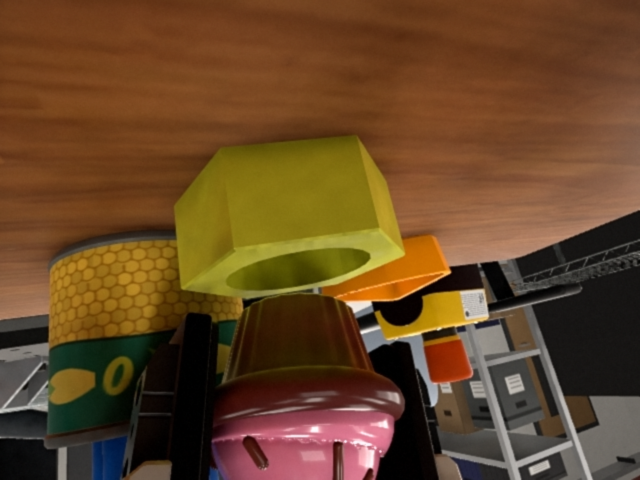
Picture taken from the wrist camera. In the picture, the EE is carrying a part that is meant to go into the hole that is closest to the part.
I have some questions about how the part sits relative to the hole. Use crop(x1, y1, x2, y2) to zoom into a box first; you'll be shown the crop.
crop(150, 170, 460, 480)
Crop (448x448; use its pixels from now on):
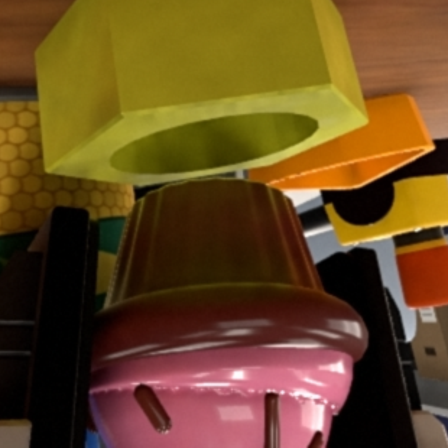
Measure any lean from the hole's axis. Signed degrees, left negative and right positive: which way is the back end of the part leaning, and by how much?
-6°
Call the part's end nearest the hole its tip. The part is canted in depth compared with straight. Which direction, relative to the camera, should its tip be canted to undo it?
Toward the camera
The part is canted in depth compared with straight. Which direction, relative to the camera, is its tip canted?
Away from the camera
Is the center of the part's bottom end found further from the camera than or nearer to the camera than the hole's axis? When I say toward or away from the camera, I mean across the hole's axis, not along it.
Further
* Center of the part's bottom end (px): (212, 212)
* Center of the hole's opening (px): (215, 147)
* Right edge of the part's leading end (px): (295, 205)
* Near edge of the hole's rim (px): (212, 118)
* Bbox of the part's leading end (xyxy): [127, 175, 294, 241]
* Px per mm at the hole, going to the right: 5.2
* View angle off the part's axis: 67 deg
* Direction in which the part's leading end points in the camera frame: [-0.08, -0.83, 0.55]
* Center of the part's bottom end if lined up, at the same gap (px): (225, 203)
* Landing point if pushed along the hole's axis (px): (203, 159)
